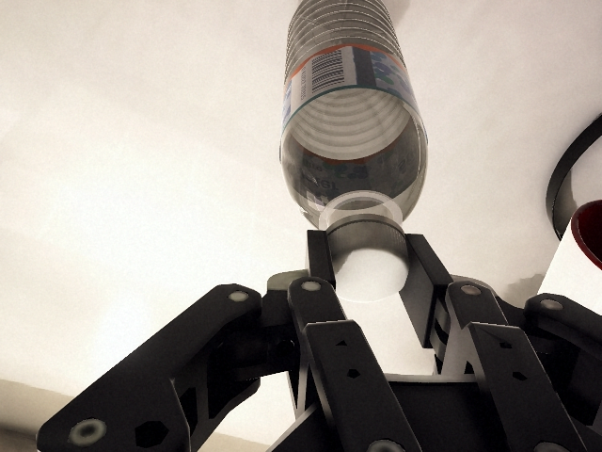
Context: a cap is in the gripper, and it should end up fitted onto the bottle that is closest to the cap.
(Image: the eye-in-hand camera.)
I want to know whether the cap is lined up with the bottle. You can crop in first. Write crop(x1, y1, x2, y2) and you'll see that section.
crop(270, 140, 440, 310)
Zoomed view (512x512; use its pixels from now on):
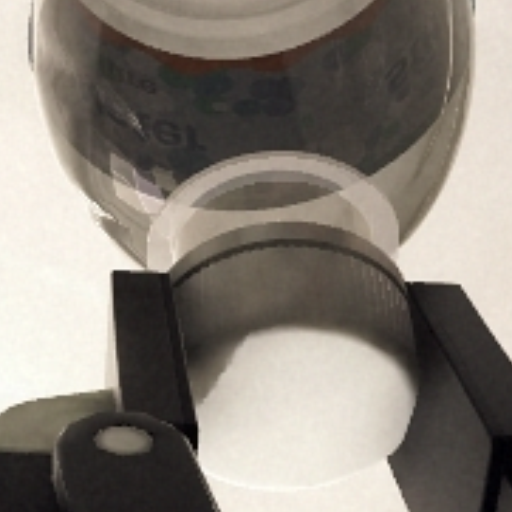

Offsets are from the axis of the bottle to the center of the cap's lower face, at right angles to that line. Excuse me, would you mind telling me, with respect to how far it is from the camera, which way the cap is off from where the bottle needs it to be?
Too near the camera

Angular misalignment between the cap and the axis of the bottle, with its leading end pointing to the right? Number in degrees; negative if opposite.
+0.1

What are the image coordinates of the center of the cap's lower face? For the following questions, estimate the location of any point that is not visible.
x=279, y=316

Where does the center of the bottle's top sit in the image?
x=273, y=256

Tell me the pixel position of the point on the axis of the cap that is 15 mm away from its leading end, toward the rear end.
x=289, y=414

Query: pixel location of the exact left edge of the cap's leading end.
x=150, y=329

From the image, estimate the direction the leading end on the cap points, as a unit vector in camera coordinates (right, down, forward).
[0.02, -0.69, 0.72]

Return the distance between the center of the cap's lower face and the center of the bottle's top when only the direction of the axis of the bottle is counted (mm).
15.0 mm

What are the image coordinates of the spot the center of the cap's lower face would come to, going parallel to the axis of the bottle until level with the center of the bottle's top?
x=269, y=228

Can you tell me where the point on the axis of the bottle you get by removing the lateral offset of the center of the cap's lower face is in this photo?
x=282, y=344
